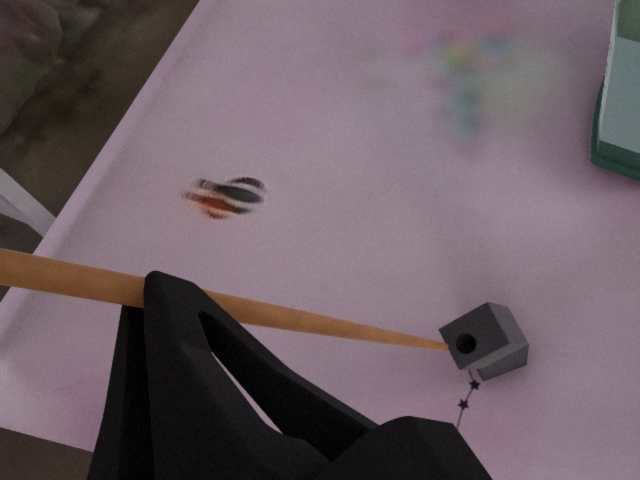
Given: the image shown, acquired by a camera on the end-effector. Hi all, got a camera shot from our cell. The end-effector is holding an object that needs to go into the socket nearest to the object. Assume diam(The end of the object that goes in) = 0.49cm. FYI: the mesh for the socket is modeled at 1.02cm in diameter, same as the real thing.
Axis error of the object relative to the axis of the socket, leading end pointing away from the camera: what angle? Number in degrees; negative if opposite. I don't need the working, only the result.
-1
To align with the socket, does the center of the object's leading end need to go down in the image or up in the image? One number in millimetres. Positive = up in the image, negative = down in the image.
2
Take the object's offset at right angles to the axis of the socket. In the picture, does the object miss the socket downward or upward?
It misses downward in the picture.
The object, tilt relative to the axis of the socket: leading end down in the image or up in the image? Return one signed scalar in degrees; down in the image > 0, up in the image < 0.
3
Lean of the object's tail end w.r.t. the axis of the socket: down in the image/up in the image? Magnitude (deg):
Up, 3 degrees
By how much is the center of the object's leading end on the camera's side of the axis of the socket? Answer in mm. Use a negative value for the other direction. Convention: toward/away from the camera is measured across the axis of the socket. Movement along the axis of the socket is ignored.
-6
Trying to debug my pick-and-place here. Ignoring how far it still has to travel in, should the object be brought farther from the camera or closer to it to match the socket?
Closer
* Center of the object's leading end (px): [445, 347]
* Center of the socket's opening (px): [465, 343]
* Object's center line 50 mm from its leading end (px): [404, 339]
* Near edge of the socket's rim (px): [475, 343]
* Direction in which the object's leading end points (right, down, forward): [0.51, 0.20, 0.84]
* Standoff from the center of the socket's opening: 13 mm
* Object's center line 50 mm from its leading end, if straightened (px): [406, 346]
